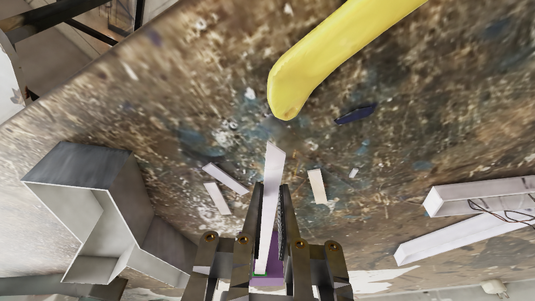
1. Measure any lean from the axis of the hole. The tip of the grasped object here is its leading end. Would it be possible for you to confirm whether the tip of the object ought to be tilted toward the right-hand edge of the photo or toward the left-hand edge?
It ought to be tilted toward the right-hand edge.
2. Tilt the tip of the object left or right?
Right
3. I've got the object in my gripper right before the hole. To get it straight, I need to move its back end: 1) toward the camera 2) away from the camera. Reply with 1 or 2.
1
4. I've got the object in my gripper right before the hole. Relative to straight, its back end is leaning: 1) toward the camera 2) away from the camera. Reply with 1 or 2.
2
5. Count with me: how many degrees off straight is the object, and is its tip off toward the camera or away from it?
2.7 degrees, toward the camera.
